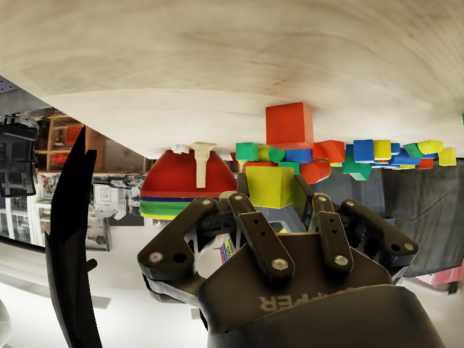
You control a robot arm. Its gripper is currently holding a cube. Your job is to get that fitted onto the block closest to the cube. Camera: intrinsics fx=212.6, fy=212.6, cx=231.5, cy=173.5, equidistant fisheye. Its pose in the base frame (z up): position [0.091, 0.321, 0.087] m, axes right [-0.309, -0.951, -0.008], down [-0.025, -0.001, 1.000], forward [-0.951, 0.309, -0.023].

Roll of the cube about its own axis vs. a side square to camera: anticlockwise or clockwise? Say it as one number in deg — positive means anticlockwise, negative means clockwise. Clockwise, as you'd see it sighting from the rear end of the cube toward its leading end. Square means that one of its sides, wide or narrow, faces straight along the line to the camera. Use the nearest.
22.9
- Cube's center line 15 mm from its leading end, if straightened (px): (271, 186)

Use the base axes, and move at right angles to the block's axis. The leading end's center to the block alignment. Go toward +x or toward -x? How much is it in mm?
Can't tell exactly from this view: probably between 12.0 mm -x and 9.0 mm +x. A closer look or another angle would help.

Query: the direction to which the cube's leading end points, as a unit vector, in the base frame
[0.03, -0.03, -1.00]

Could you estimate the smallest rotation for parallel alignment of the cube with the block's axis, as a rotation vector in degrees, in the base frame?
[2, 2, 0]

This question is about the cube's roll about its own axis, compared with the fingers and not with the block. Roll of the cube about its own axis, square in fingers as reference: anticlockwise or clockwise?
Anticlockwise
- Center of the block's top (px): (291, 147)

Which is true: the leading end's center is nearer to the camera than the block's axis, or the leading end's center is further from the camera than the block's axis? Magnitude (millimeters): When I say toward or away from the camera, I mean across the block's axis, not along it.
Can't tell exactly from this view: probably between 10.0 mm nearer and 11.0 mm further. I'd look again from closer, or from another side.
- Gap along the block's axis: 14.9 mm

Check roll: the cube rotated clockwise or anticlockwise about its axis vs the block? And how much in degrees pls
0.7° clockwise
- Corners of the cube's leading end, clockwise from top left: (245, 165), (281, 166), (294, 167), (262, 167)

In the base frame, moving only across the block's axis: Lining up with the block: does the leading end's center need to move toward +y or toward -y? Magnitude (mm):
15.9 mm -y
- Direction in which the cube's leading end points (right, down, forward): [0.03, -1.00, -0.02]
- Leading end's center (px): (271, 166)
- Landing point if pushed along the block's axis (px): (271, 147)
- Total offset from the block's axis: 16.0 mm
